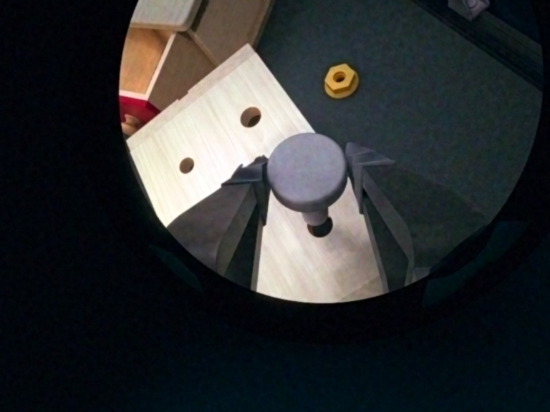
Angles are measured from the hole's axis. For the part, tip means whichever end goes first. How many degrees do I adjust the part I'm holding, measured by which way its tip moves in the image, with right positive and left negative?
11°

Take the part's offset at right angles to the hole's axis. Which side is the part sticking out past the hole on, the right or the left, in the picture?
right

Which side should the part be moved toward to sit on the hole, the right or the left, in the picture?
left

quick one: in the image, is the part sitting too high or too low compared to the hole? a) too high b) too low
a

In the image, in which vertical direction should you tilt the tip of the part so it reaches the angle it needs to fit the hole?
Up

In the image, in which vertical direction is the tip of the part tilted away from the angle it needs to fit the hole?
Down

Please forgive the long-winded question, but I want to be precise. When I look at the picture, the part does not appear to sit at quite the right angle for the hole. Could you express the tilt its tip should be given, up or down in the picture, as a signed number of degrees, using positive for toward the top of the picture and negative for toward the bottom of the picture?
+7°
